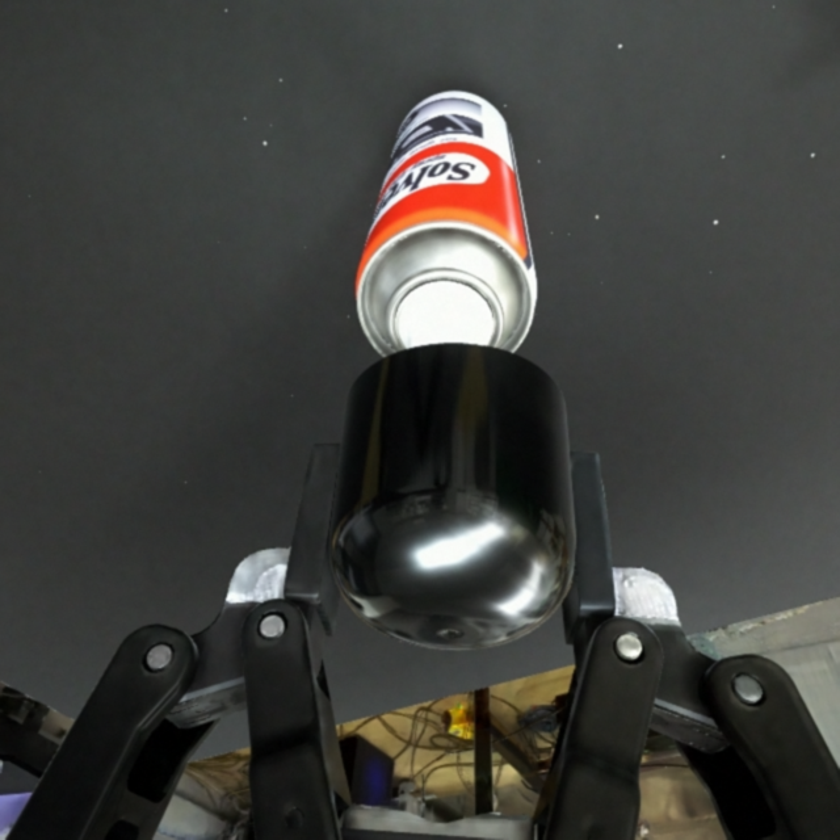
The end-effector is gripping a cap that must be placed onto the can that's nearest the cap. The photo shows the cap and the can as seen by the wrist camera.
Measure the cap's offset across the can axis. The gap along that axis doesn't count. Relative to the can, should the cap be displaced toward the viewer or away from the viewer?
Toward the viewer

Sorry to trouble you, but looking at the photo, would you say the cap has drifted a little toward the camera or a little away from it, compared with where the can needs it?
away

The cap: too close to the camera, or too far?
Too far

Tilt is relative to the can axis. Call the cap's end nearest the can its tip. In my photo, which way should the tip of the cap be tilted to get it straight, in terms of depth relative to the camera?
Away from the camera

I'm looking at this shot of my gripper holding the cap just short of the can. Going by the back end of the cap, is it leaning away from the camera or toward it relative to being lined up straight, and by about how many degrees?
Away from the camera, 13.7°

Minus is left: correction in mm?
-3.7 mm

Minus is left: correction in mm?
-3.7 mm
